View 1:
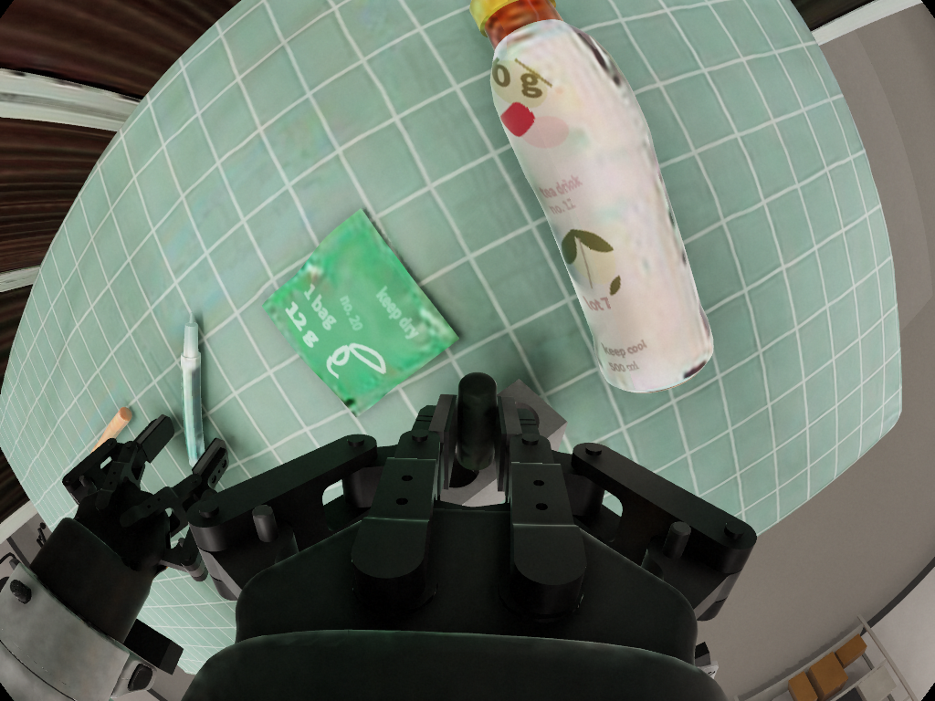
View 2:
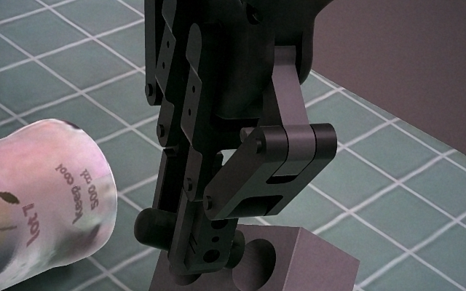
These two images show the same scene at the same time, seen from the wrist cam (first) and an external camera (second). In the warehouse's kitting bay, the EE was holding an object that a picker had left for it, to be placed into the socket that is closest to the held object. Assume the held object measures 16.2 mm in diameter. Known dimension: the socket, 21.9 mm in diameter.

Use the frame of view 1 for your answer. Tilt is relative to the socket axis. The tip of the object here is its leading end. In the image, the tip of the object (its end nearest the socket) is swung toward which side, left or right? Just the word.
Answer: left

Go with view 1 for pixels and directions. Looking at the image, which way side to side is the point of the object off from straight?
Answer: Left

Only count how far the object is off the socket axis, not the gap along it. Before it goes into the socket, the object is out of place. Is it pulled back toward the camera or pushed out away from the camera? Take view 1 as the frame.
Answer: Pushed out

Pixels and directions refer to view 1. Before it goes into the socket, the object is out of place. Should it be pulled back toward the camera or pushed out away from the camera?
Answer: Pulled back

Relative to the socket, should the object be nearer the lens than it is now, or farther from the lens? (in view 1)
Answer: Nearer

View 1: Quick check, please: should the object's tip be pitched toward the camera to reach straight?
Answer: No

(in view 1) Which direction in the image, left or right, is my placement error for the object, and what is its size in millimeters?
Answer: Right, 8.9 mm

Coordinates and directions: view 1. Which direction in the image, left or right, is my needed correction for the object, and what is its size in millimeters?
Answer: Left, 8.9 mm

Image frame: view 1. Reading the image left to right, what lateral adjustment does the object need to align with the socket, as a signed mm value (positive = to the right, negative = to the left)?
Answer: -8.9 mm
